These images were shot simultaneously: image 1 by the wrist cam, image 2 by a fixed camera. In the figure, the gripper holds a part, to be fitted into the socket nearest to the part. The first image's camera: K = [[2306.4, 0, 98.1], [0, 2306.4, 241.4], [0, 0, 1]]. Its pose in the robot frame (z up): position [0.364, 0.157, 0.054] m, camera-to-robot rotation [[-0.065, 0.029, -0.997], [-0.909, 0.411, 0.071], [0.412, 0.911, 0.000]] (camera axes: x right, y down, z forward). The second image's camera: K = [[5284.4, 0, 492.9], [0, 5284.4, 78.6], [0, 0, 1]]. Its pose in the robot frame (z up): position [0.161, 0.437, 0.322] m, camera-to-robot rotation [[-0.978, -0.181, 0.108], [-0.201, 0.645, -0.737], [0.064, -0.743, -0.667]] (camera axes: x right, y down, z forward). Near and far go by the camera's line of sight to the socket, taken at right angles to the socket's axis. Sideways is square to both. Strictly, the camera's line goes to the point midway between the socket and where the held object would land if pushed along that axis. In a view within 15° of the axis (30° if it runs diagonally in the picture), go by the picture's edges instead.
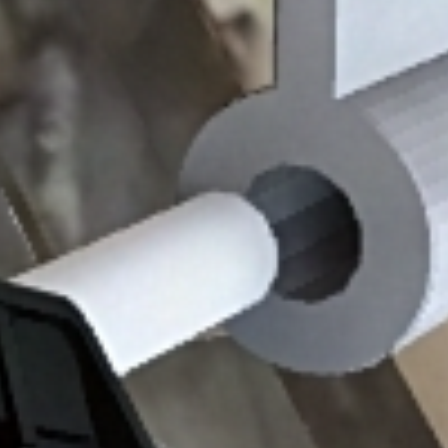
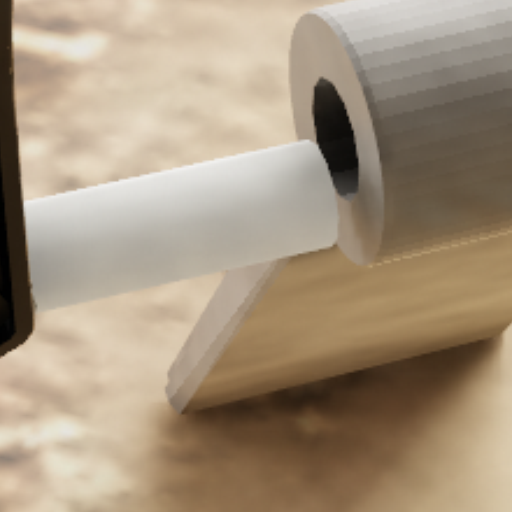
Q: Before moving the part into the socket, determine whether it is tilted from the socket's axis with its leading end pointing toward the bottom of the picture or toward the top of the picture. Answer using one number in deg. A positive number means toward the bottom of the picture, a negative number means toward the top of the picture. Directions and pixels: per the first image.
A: 0.2

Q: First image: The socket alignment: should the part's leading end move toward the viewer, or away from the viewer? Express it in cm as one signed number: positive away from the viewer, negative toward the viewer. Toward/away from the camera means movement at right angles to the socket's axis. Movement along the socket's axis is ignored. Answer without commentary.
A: -0.4

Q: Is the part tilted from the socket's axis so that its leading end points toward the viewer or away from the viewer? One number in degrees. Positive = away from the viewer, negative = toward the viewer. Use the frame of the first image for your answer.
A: 1.2

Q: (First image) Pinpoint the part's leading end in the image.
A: (224, 250)

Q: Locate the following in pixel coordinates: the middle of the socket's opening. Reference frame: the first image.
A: (298, 234)

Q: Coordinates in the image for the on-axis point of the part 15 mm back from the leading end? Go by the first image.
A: (96, 312)

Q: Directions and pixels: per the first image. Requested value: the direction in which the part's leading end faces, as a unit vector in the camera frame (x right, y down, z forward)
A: [0.55, -0.24, 0.80]

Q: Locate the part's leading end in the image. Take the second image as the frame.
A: (319, 192)

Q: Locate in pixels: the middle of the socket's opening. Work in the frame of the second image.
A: (335, 139)

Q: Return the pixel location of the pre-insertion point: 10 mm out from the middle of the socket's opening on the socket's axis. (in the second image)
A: (207, 169)

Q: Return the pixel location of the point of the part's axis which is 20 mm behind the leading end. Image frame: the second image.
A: (58, 251)

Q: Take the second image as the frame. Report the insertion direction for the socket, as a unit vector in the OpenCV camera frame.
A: [0.92, -0.21, 0.33]

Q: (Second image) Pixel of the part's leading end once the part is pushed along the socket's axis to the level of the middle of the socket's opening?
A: (354, 184)

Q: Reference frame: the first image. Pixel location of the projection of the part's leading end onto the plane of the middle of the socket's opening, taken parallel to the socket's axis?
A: (245, 239)

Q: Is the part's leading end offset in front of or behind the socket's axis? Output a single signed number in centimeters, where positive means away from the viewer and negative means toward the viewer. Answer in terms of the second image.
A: -0.2

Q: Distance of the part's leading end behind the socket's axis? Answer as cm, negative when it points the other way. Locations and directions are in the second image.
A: -0.2
